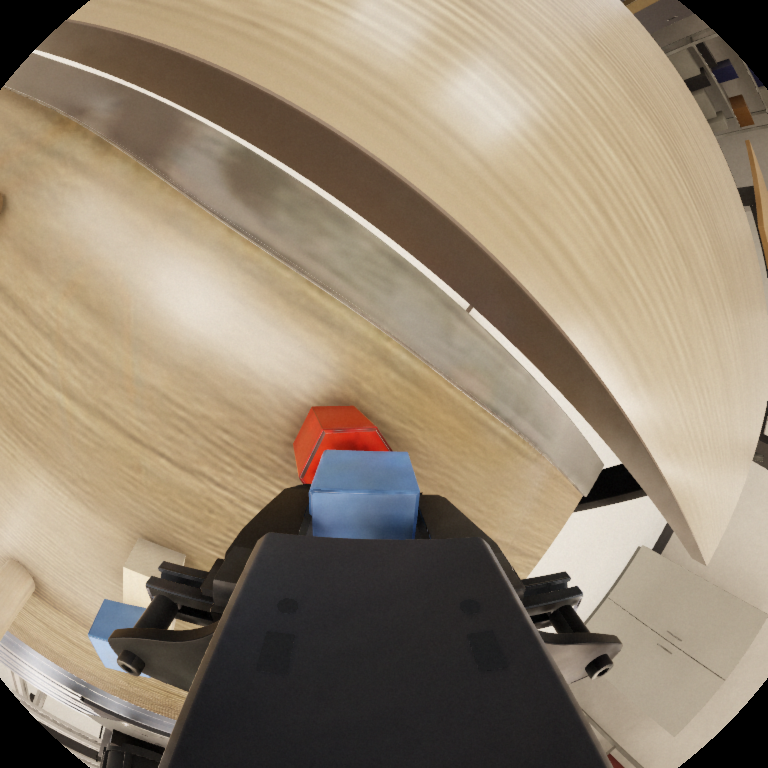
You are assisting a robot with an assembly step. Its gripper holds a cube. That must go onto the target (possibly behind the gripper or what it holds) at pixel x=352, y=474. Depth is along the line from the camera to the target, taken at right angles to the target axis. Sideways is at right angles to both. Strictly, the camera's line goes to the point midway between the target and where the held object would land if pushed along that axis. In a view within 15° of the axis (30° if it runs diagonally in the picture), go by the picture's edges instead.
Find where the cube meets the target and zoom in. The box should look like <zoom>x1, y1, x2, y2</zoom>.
<zoom>260, 390, 440, 570</zoom>
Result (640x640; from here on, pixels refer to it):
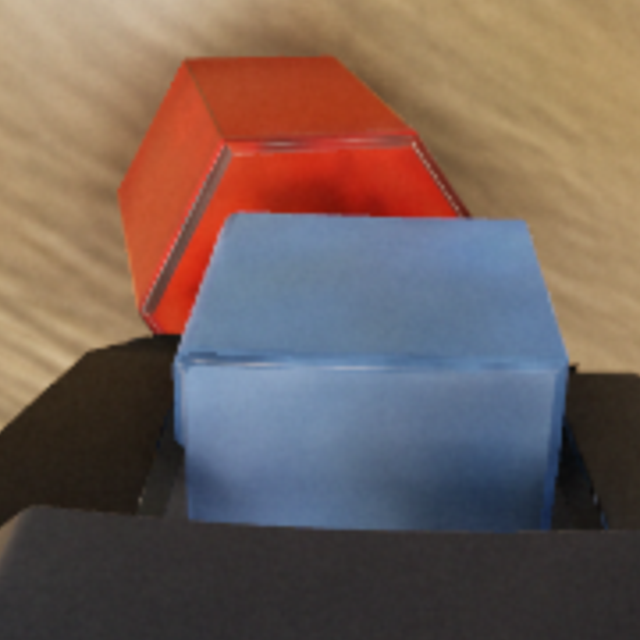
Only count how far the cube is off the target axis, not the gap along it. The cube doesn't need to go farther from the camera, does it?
Yes, it does.
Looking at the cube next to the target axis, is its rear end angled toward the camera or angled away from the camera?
toward
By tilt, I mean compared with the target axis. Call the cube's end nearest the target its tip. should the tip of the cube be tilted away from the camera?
no
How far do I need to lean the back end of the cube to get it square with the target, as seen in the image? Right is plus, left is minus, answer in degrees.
13.3°
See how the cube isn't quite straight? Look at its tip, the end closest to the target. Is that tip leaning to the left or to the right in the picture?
Right
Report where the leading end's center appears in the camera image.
(369, 357)
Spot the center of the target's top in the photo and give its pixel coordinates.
(327, 298)
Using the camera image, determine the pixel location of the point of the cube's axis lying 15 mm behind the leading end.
(369, 436)
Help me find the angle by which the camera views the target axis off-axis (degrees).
27.0
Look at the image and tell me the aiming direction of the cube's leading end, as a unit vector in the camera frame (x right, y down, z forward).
[-0.05, -0.15, 0.99]
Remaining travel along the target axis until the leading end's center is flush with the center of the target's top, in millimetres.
18 mm
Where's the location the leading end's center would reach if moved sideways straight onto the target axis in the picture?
(369, 373)
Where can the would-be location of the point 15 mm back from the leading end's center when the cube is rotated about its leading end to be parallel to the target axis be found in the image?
(414, 433)
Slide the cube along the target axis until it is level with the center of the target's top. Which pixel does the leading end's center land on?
(327, 285)
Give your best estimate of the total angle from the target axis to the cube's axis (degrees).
14.8
